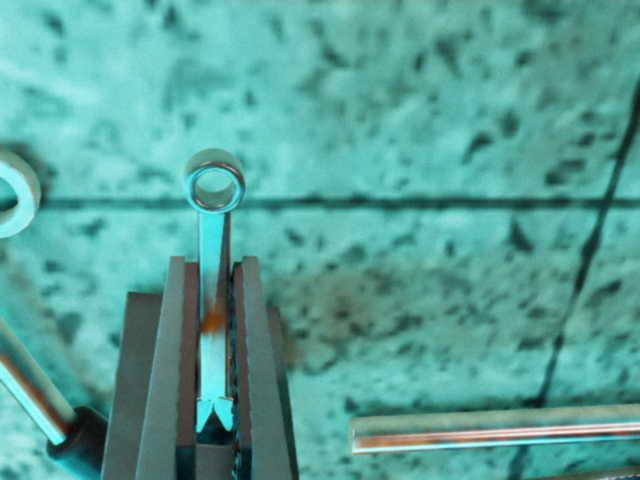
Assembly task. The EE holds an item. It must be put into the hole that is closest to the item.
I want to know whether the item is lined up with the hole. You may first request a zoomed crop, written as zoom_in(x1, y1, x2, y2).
zoom_in(100, 230, 350, 480)
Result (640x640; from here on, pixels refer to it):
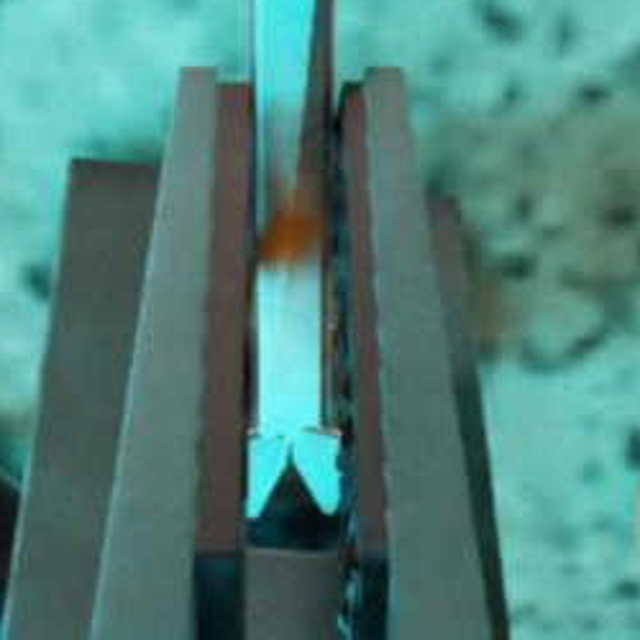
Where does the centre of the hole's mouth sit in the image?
(318,527)
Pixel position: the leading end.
(290,502)
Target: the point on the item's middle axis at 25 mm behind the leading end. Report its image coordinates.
(290,319)
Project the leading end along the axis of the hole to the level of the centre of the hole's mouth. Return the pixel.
(282,537)
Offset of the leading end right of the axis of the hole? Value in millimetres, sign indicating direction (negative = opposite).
-3.4
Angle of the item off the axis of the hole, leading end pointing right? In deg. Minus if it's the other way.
9
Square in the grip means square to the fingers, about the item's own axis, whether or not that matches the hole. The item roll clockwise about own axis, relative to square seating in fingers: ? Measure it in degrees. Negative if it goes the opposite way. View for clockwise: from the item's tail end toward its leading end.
-1
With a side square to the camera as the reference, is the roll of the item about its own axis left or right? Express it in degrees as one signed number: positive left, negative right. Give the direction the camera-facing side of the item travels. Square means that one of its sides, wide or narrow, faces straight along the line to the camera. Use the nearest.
-2
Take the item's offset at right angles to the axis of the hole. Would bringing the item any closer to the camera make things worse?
Yes
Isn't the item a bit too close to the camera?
Yes
